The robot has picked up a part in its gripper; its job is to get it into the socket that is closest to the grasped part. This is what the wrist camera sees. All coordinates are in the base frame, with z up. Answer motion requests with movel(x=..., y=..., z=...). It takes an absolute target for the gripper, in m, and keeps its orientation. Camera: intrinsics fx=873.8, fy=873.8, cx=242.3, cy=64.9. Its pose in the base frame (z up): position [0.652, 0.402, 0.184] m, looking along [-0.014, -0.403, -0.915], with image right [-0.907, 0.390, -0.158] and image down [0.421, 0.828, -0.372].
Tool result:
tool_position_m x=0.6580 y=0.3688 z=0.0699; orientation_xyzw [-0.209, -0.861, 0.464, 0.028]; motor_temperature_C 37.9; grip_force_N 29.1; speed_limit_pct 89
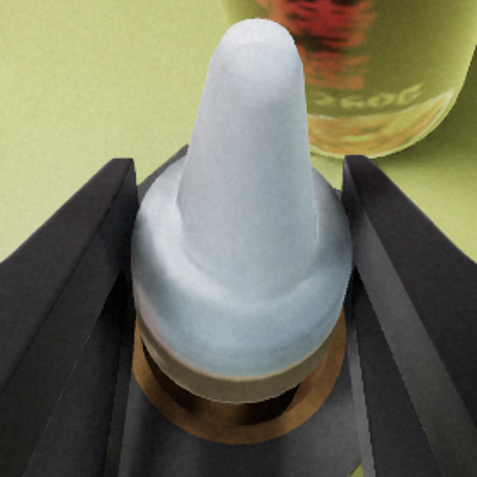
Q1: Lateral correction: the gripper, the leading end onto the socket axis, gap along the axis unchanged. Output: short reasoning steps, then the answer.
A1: Now at x=0.6580 y=0.3688 z=0.0699
Move by x=-0.0014 y=0.0010 z=-0.0005
x: 0.6580 - 0.0014 = 0.6566
y: 0.3688 + 0.0010 = 0.3698
z: 0.0699 - 0.0005 = 0.0694
=> movel(x=0.6566, y=0.3698, z=0.0694)
